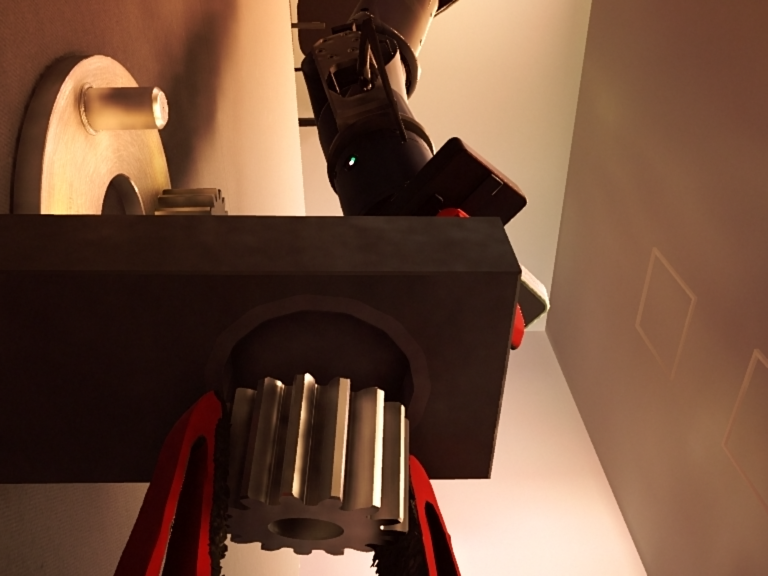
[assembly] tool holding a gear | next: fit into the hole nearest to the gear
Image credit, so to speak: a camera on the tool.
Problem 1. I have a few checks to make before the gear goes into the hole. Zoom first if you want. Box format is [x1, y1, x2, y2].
[160, 230, 490, 560]
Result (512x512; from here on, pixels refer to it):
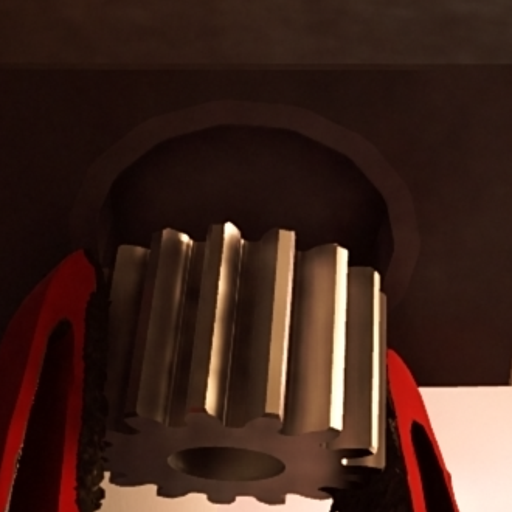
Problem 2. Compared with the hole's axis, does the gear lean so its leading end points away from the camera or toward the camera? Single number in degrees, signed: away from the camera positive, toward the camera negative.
-22.4
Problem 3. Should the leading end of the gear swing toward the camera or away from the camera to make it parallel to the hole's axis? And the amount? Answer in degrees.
Away, 22.4°
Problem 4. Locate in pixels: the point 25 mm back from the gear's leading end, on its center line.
(227, 462)
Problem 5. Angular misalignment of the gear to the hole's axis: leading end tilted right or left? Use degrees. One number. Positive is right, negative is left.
1.1
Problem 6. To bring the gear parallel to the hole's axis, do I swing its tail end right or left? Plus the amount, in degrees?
Right, 1.1°
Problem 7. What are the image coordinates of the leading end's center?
(243, 290)
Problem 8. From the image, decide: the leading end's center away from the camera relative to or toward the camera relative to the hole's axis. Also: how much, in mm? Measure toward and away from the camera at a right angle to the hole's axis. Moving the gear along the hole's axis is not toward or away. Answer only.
Toward, 0.6 mm
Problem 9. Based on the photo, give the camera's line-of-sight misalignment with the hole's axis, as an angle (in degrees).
40.6°
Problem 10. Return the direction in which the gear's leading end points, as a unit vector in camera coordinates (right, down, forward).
[0.03, -0.81, 0.59]
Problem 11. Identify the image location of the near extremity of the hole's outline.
(255, 123)
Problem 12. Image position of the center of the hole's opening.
(245, 247)
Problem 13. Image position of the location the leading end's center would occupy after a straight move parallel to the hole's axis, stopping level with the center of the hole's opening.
(247, 244)
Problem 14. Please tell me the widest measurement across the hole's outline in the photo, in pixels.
298 px
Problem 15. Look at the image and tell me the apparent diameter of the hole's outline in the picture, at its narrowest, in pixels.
227 px
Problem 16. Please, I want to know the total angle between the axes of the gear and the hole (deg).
22.4°
